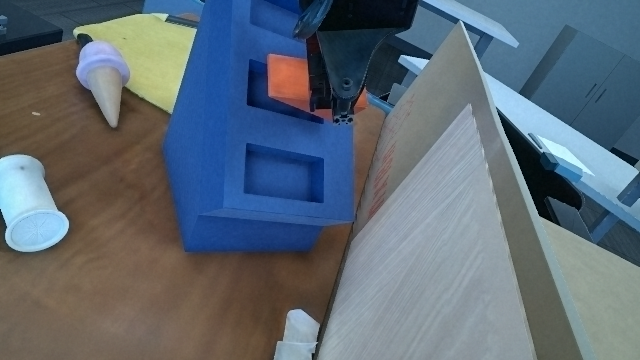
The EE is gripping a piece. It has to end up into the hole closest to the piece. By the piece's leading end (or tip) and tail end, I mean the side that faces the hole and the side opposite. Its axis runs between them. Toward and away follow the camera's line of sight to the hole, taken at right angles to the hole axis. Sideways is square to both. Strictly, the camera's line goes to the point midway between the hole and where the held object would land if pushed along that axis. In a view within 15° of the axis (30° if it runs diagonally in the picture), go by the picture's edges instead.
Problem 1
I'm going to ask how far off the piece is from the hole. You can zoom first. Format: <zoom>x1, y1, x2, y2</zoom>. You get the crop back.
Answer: <zoom>210, 40, 360, 190</zoom>
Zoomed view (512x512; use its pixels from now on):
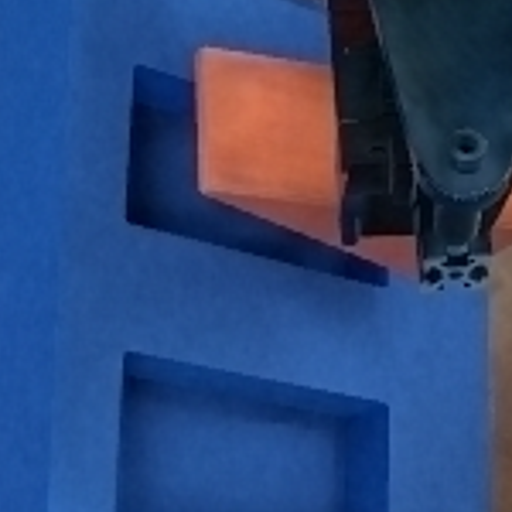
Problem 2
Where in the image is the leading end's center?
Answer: (319, 175)
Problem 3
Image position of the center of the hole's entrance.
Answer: (265, 180)
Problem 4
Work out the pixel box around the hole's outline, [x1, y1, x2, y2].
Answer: [125, 61, 388, 289]
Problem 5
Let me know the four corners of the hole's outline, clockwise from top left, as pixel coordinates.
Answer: (131, 61), (388, 144), (388, 289), (125, 222)
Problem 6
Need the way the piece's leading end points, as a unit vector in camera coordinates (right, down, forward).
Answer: [-0.69, 0.32, 0.65]
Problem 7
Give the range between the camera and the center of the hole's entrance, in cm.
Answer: 31.0 cm
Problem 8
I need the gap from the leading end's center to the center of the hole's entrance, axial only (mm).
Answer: 15.0 mm
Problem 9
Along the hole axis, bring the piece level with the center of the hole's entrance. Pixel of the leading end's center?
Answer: (273, 200)
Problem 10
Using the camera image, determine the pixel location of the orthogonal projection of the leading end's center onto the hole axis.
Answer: (311, 155)
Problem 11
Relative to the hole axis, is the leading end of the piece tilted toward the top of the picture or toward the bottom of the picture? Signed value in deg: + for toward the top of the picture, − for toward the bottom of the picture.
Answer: -4
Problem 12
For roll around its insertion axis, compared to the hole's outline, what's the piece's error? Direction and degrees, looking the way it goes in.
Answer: Clockwise 2°
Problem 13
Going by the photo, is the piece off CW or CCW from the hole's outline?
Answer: It's off 2° CW.
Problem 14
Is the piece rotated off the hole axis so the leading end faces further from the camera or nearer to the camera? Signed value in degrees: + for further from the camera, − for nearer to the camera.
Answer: -11
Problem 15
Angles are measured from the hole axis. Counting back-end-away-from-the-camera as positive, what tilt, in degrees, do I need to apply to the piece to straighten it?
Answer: -11 degrees
